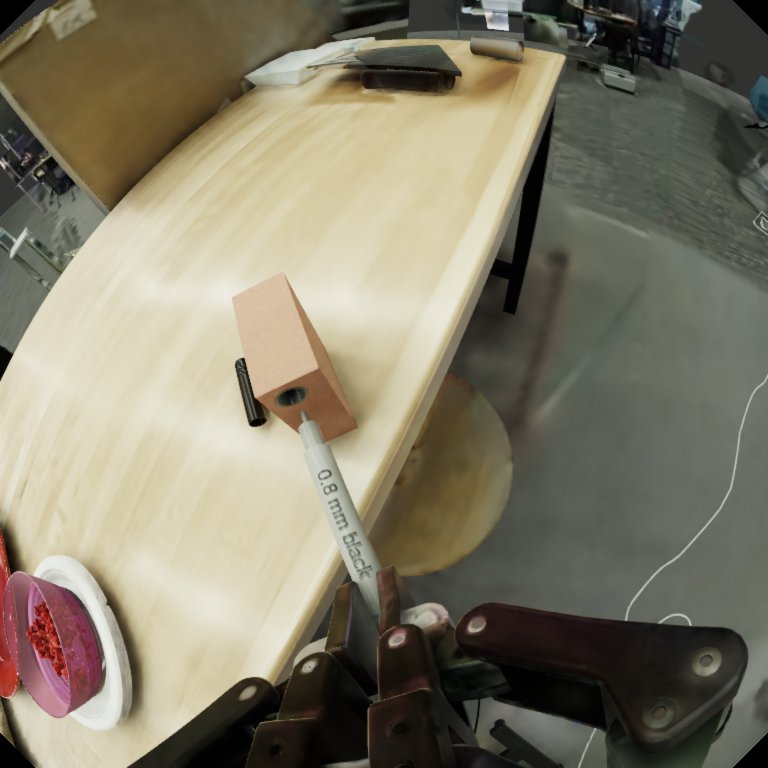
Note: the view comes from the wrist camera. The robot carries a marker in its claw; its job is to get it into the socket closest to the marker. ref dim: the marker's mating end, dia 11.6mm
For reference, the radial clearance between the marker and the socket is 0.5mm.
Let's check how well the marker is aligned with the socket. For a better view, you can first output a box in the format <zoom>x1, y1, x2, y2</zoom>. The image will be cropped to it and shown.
<zoom>220, 350, 360, 490</zoom>
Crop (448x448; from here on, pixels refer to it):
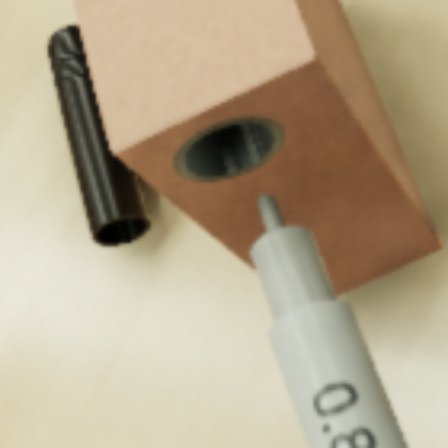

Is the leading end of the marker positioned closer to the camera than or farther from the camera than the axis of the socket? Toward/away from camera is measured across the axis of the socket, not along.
farther

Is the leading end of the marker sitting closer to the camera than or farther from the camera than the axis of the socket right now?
farther

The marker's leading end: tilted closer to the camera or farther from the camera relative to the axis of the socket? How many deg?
6° farther

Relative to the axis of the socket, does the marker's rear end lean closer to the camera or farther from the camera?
closer
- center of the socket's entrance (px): (229, 150)
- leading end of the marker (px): (264, 195)
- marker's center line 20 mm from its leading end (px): (309, 319)
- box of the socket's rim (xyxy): [184, 122, 274, 176]
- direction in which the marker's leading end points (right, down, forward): [-0.40, -0.76, 0.51]
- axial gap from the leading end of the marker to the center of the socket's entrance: 3.2 mm
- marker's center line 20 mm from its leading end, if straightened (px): (310, 324)
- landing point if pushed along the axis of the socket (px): (257, 175)
